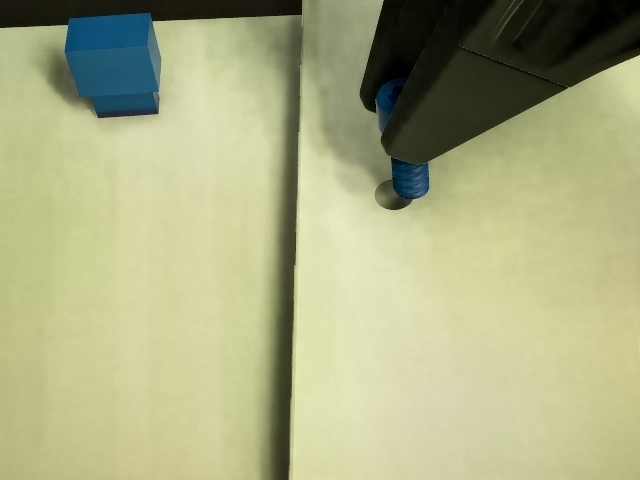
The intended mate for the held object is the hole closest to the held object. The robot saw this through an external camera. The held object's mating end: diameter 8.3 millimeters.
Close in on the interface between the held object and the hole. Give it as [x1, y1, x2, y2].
[360, 120, 490, 250]
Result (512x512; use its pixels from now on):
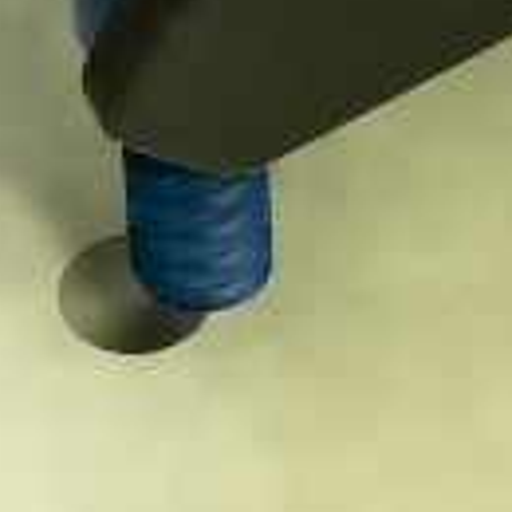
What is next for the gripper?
Tilt the held object's tail end 4 degrees toward the viewer, pivoting on its leading end. Shift the held object 4.0 mm to the left and 0.8 mm away from the viewer. Then slide it straight in.
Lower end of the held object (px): (201, 264)
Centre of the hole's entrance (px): (134, 292)
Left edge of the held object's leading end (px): (129, 267)
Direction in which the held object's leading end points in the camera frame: [0.10, 0.65, 0.75]
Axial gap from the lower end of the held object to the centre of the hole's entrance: 3.5 mm
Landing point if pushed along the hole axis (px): (201, 301)
